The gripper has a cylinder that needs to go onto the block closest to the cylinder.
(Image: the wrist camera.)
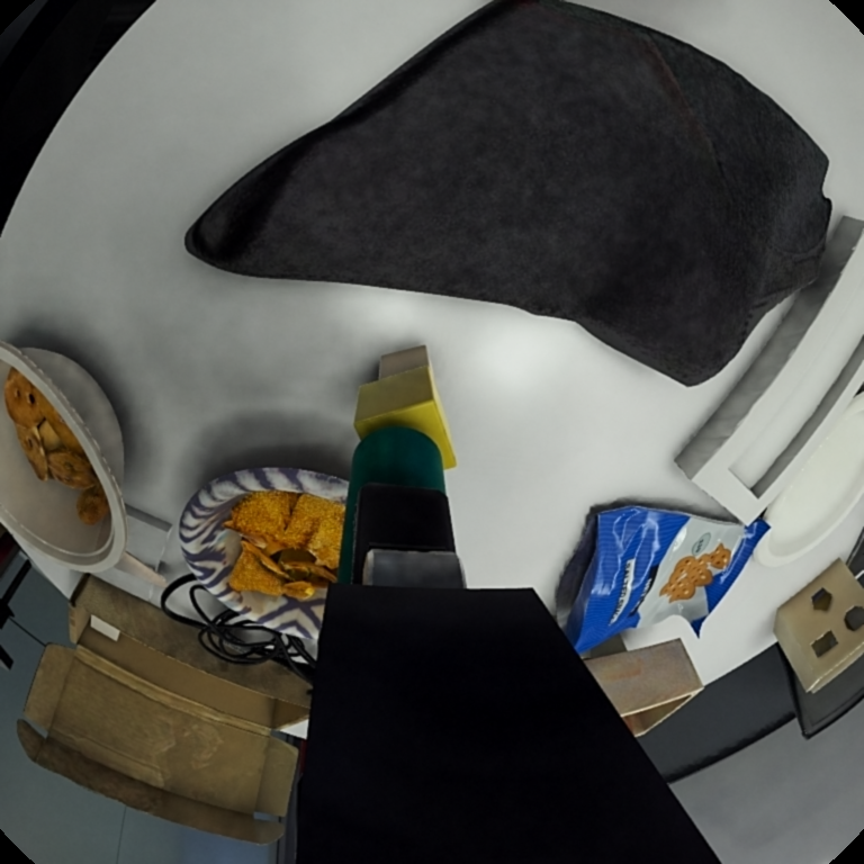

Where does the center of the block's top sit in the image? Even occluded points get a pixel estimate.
(406, 447)
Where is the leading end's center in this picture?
(397, 462)
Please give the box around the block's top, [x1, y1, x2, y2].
[352, 399, 457, 487]
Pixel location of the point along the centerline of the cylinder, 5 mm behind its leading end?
(397, 472)
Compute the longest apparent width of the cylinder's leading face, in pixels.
89 px
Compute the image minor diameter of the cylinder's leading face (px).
69 px
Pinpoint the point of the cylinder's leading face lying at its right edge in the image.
(442, 461)
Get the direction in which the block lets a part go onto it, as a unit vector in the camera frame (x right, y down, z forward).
[-0.07, -0.53, 0.84]
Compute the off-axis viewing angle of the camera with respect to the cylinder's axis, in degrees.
40°
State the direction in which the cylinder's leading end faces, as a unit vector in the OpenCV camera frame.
[-0.08, -0.59, 0.81]
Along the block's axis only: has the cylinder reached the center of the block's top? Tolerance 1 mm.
no
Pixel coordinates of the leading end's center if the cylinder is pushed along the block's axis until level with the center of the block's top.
(397, 450)
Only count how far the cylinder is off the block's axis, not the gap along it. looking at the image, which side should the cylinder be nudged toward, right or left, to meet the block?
right
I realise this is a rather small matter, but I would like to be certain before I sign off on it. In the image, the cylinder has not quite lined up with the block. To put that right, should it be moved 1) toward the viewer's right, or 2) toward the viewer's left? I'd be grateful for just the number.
1
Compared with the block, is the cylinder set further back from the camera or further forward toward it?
Further back
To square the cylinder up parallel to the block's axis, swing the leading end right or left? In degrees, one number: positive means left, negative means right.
-1
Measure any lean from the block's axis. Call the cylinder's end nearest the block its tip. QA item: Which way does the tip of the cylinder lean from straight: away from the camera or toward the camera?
The tip leans 4° toward the camera.
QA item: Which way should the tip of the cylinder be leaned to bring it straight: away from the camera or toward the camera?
The tip should be leaned 4° away from the camera.
